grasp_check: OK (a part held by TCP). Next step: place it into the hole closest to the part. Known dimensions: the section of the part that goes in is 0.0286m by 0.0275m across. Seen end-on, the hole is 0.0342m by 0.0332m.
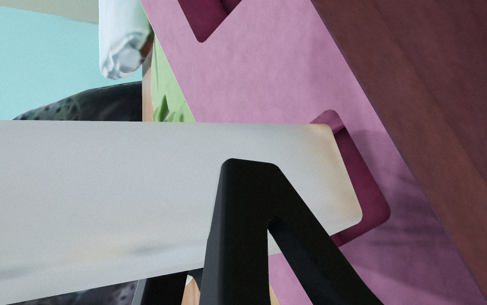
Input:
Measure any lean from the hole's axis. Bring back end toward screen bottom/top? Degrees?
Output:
Toward screen bottom, 5°
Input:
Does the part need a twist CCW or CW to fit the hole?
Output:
It needs a 5° twist CCW.
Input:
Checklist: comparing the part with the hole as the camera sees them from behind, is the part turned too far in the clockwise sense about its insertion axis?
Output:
Yes
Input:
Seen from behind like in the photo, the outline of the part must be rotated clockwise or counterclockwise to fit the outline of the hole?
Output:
counterclockwise
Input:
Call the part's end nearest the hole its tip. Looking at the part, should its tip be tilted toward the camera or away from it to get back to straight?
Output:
away
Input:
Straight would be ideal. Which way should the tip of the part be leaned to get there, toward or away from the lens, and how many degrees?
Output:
Away from the lens, 5°
